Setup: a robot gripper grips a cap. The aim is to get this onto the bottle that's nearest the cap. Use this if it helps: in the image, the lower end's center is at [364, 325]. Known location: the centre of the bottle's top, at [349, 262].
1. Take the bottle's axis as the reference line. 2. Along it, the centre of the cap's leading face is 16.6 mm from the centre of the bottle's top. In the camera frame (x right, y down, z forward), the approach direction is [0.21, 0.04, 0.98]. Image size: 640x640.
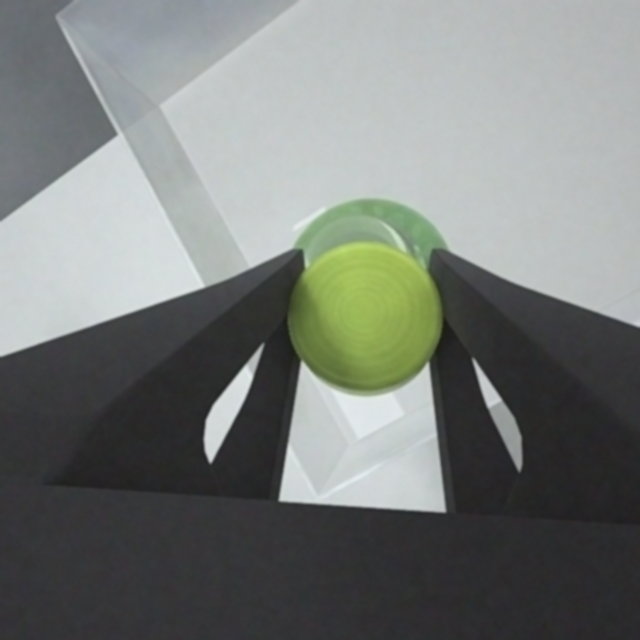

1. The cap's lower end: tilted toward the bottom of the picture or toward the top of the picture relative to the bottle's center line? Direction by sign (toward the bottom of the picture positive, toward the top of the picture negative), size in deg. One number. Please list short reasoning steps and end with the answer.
Lower end at [364, 325]
10 mm back along its center line: [363, 313]
If it were straight, that would be at [359, 324]
The difference has a component of 10.2 px toward the top of the picture
At about 5.2 px/mm, that's 10.2 / 5.2 = 2.0 mm
Its back end leans asin(2.0 / 10) = 12° that way, so its lower end points toward the bottom of the picture
Final answer: 12

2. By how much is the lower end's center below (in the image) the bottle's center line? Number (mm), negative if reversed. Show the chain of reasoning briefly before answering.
Lower end at [364, 325], bottle at [349, 262]
Gap along the axis ≈ 16.6 mm
Pushed straight on, it lands at [371, 327]
Its miss has a component of 65.0 px toward the bottom of the picture
Scale that way ≈ 3.92 px/mm
Offset = 65.0 / 3.92 = 16.6 mm
Final answer: 16.6

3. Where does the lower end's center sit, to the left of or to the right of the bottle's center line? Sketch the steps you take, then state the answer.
Lower end at [364, 325], bottle at [349, 262]
Gap along the axis ≈ 16.6 mm
Pushed straight on, it lands at [371, 327]
Its miss has a component of 22.5 px right
Scale that way ≈ 3.92 px/mm
Offset = 22.5 / 3.92 = 5.7 mm
Final answer: right

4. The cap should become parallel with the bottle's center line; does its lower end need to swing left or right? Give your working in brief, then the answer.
Lower end at [364, 325]
10 mm back along its center line: [363, 313]
If it were straight, that would be at [359, 324]
The difference has a component of 4.5 px right
At about 5.2 px/mm, that's 4.5 / 5.2 = 0.9 mm
Its back end leans asin(0.9 / 10) = 5° that way, so its lower end points left
Final answer: right

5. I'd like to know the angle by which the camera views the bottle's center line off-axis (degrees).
13

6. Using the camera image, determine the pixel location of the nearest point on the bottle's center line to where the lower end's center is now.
[338, 249]
